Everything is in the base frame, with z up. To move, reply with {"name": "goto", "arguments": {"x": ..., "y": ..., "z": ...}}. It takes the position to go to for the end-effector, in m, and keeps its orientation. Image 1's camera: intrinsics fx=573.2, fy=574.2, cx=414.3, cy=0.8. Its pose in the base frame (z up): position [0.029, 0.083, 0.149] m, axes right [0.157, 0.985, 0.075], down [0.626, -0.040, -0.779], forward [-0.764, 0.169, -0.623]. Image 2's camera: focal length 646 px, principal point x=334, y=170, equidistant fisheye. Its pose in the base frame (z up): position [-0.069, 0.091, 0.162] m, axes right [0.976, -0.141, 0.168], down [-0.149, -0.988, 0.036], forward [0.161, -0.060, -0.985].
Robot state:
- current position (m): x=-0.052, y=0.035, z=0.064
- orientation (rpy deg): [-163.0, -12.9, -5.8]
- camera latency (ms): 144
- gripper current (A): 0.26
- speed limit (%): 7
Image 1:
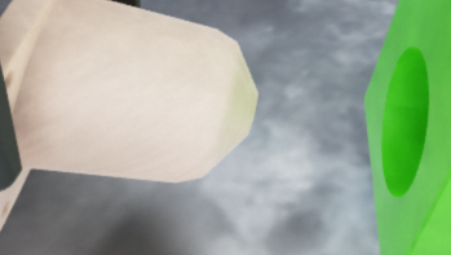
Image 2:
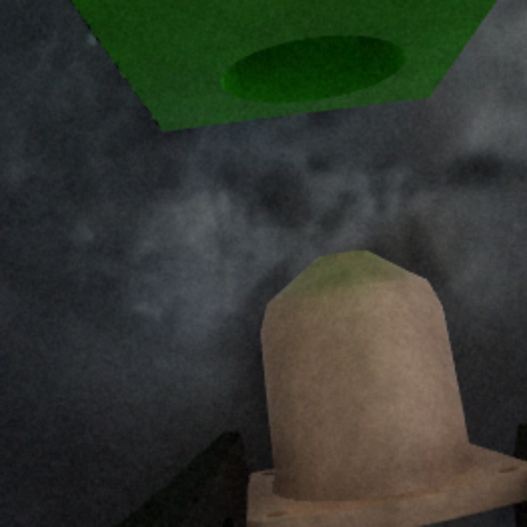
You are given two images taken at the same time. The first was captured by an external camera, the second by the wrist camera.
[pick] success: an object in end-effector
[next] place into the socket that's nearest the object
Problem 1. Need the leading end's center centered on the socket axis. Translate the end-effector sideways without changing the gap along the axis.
{"name": "goto", "arguments": {"x": -0.053, "y": 0.036, "z": 0.067}}
